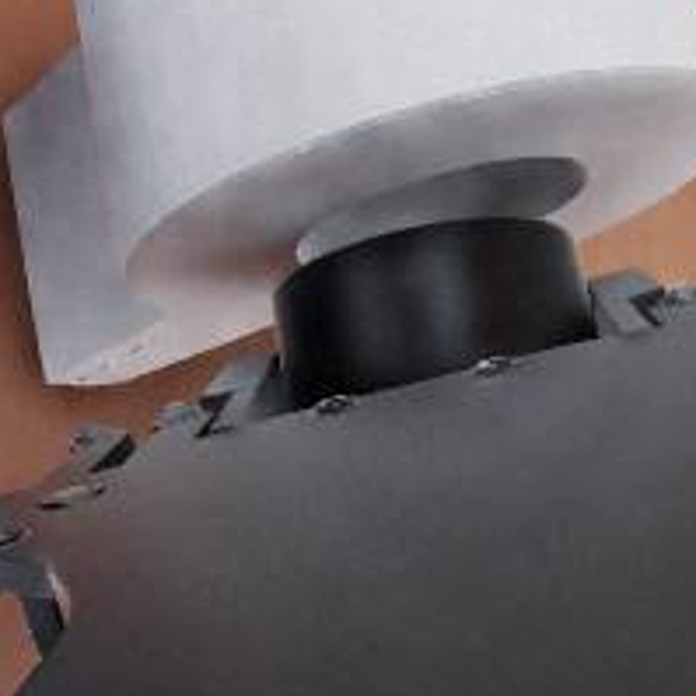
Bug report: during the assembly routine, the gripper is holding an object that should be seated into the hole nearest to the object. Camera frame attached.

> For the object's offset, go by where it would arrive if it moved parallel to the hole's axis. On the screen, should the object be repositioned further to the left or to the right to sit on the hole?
It should be repositioned further to the right.
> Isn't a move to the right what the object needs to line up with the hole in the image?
Yes
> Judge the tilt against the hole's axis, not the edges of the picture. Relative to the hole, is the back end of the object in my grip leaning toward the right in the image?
No
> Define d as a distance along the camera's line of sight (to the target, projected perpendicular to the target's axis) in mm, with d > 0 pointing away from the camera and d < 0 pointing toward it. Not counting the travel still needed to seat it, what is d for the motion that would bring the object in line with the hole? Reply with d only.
3.8
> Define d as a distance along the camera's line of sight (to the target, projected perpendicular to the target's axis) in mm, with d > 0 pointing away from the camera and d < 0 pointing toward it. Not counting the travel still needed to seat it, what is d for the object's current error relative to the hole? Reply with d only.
-3.8
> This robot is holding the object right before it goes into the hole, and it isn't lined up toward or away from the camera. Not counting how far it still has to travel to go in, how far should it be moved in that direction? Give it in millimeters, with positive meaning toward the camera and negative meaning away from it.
-3.8 mm
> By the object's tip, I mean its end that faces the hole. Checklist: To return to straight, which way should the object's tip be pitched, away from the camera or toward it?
The tip should be pitched 4° toward the camera.
